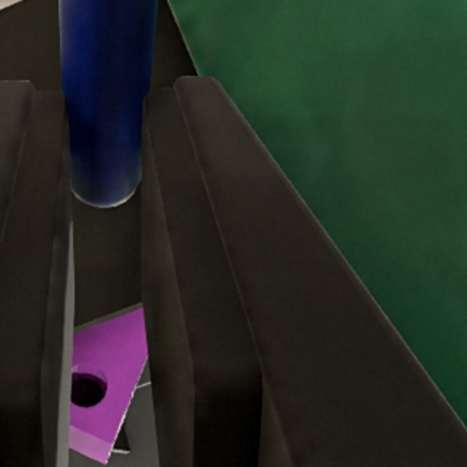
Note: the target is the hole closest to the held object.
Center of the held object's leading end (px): (103,185)
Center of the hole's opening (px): (85,384)
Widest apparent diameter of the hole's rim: 45 px
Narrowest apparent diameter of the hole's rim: 43 px
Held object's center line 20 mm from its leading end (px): (107,51)
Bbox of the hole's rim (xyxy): [64, 362, 107, 407]
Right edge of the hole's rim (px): (107,384)
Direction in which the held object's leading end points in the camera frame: [-0.02, 0.66, 0.75]
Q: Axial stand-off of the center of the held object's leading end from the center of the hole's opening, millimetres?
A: Can't tell exactly when looking along the axis: probably 103 to 123 mm. A side view would settle it.
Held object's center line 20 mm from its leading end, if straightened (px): (112,81)
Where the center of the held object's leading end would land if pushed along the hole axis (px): (83,402)
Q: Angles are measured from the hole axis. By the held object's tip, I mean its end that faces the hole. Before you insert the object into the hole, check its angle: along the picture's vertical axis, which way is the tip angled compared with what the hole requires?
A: Down
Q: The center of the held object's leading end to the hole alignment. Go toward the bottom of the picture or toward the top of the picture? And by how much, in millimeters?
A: Up, 4.2 mm
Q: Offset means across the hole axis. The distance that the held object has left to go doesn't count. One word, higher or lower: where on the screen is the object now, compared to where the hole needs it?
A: lower
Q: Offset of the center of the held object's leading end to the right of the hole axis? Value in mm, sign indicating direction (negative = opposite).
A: -0.5
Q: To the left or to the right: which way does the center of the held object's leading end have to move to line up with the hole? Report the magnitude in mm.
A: Right, 0.5 mm
